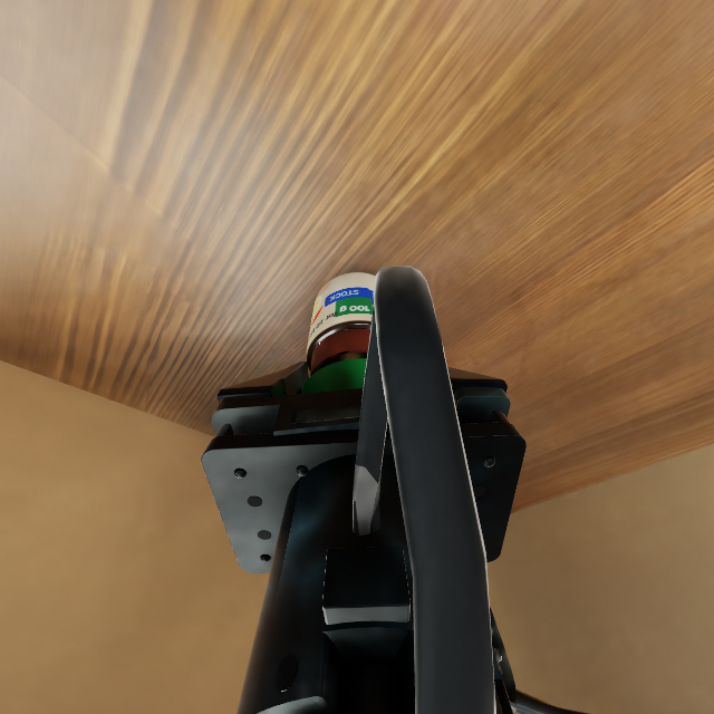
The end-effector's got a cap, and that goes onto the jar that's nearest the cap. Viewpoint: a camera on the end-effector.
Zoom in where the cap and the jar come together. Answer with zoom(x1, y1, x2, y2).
zoom(270, 290, 460, 480)
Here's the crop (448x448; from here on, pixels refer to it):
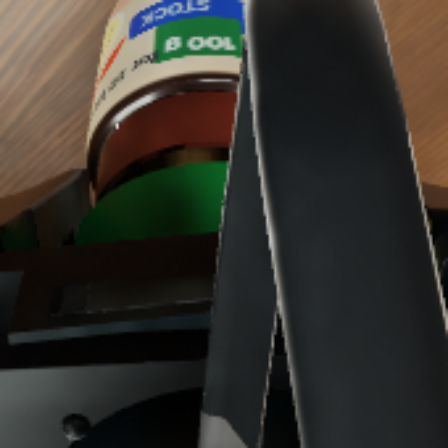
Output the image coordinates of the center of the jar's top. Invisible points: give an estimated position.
(210,228)
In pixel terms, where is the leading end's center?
(214,256)
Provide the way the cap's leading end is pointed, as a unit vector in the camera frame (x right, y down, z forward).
[-0.02, -0.72, 0.69]
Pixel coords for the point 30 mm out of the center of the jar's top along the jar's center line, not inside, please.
(213,330)
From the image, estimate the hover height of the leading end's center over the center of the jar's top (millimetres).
9.5 mm
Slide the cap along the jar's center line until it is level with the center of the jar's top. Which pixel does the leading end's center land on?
(213,226)
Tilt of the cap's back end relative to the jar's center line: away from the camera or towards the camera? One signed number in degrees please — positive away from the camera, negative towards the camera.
3
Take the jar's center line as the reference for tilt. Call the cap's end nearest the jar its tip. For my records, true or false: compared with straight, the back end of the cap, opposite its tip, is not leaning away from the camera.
False
